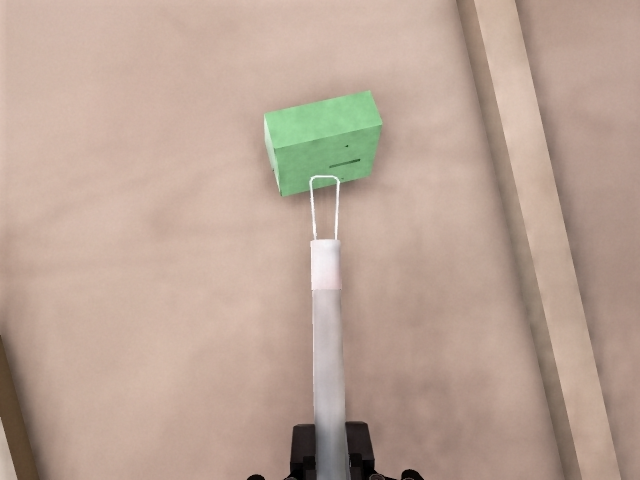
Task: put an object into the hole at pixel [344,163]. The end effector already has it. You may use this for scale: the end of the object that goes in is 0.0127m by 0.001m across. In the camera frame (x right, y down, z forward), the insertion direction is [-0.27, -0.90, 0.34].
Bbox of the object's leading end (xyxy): [310, 174, 337, 175]
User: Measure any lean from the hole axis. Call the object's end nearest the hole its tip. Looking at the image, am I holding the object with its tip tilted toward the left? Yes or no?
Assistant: No
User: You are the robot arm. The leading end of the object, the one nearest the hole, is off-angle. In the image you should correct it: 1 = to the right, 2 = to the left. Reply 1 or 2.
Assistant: 2
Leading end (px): (324, 175)
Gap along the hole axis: 2.0 mm
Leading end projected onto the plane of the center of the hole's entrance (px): (322, 171)
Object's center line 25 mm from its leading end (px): (325, 233)
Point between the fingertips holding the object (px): (329, 432)
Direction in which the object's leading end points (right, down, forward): [-0.02, -0.98, 0.20]
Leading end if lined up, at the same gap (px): (346, 167)
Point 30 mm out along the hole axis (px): (366, 226)
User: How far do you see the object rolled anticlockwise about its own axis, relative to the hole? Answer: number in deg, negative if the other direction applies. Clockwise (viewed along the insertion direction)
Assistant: -1
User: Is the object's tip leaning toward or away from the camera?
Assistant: It's leaning toward the camera.
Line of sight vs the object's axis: 70°
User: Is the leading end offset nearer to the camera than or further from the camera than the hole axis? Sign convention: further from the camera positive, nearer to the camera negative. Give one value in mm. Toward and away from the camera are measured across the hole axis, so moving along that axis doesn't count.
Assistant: 0.2
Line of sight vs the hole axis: 62°
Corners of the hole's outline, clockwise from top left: (329, 165), (360, 158), (360, 161), (328, 168)
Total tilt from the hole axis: 17°
